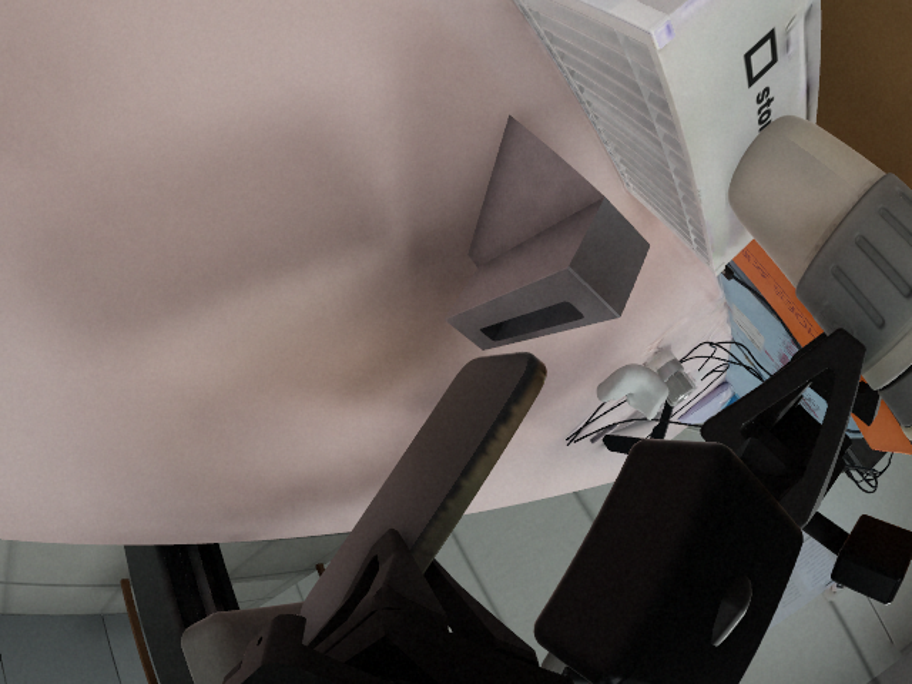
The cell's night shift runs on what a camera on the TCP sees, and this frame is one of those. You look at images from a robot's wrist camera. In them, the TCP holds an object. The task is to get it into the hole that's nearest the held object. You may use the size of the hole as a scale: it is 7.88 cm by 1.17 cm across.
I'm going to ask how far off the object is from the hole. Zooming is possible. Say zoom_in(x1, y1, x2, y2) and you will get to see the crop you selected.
zoom_in(300, 280, 610, 590)
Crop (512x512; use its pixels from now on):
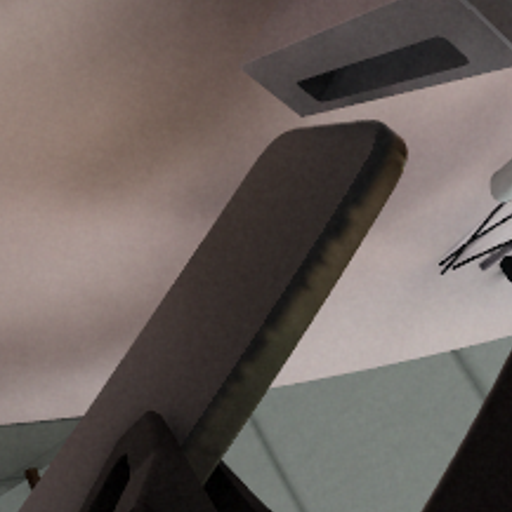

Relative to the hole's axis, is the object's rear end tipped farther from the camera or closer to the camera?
Farther

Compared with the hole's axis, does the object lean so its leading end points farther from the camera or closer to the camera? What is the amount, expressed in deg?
Closer, 4.6°

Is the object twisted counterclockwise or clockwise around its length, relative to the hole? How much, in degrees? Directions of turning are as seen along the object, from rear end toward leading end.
Counterclockwise, 1.6°

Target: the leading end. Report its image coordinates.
(341, 131)

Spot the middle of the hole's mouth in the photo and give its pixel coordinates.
(371, 74)

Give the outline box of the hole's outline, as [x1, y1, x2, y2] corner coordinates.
[294, 34, 473, 103]

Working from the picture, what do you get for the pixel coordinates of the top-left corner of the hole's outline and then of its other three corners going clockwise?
(294, 82), (442, 34), (473, 63), (320, 103)

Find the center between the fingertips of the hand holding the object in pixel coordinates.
(159, 438)

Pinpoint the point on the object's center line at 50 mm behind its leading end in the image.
(244, 281)

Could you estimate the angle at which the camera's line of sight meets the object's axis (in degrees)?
72.9°

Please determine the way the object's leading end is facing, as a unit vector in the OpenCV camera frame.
[0.54, -0.80, 0.27]

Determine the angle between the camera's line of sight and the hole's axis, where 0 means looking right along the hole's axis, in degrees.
63.6°

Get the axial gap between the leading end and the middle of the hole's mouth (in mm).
20.0 mm

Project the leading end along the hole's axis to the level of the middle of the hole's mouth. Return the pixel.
(372, 75)

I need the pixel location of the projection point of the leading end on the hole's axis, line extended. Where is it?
(340, 129)
